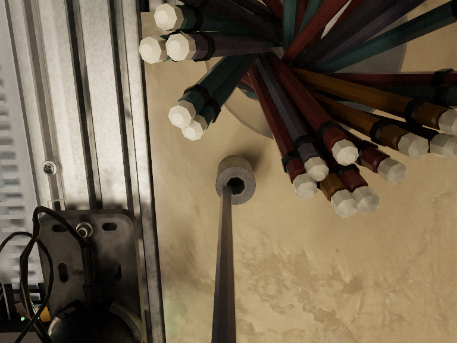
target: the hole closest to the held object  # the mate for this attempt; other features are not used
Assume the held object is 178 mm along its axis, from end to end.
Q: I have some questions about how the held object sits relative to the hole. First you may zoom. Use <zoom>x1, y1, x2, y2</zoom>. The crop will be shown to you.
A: <zoom>180, 130, 280, 230</zoom>
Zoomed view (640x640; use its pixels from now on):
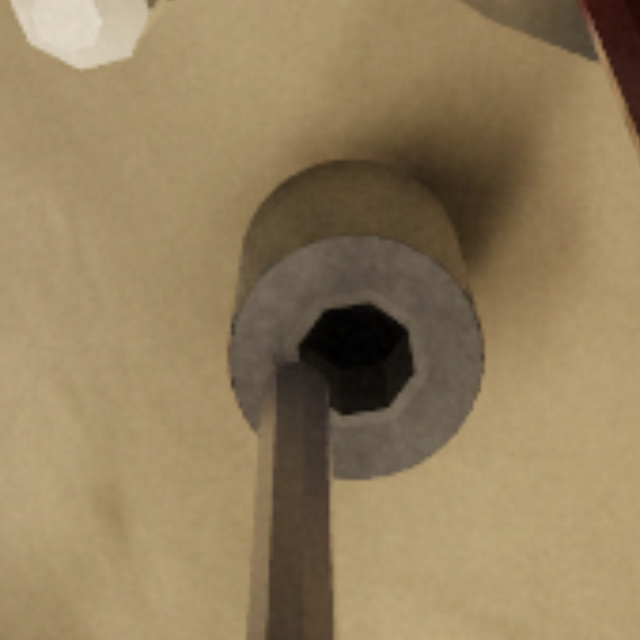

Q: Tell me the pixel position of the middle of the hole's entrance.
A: (356, 359)

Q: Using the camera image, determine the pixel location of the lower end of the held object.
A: (295, 391)

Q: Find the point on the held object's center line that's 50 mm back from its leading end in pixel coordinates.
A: (294, 560)

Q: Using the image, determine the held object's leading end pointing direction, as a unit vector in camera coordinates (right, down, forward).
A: [0.00, -0.23, 0.97]

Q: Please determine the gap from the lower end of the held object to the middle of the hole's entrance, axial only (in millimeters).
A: 2.4 mm

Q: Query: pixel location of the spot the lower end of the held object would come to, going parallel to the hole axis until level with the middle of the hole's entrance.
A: (296, 385)

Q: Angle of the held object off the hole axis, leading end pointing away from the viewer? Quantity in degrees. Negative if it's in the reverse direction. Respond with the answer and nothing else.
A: 1

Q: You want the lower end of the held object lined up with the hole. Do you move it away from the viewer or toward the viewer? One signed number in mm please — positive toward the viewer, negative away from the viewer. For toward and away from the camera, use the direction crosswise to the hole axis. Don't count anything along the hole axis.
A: 2.6

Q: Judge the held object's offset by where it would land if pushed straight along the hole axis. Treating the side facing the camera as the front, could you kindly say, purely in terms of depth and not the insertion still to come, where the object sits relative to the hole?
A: Behind it

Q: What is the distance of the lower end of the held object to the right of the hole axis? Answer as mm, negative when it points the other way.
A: -6.4
